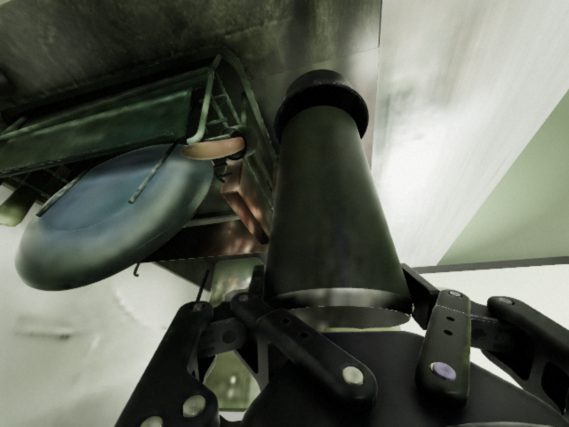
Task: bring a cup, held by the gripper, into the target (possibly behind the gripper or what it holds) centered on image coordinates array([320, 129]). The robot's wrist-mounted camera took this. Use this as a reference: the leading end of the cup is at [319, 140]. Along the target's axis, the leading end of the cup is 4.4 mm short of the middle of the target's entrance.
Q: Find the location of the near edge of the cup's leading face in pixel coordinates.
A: [315, 105]
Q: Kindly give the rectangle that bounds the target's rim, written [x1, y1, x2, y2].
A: [276, 85, 365, 161]
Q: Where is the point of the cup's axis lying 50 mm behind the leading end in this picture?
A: [322, 179]
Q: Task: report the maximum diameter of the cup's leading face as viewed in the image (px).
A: 77 px
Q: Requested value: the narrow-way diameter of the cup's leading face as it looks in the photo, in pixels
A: 61 px
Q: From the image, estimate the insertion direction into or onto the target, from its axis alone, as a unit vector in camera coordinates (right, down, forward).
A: [0.01, -0.84, 0.55]
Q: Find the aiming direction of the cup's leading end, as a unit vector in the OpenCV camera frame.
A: [0.02, -0.82, 0.57]
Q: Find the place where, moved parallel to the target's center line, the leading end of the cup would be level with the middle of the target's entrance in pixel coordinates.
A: [318, 137]
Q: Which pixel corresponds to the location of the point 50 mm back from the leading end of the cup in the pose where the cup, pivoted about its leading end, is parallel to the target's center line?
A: [323, 180]
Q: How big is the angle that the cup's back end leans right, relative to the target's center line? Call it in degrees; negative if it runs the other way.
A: 0
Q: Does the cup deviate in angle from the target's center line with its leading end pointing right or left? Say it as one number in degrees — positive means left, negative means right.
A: 0
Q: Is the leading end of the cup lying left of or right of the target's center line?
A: Left
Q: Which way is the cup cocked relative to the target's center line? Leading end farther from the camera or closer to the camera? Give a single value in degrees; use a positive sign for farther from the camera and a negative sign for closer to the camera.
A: +1
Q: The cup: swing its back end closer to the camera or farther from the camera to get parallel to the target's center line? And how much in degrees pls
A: Farther, 1 degree
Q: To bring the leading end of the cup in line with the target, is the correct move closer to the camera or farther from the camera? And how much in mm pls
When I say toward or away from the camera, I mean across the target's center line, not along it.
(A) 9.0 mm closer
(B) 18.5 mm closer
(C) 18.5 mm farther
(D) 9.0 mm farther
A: A
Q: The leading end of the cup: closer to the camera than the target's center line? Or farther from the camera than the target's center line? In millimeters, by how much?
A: Farther, 9.0 mm
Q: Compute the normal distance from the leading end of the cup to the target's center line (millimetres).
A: 9.3 mm
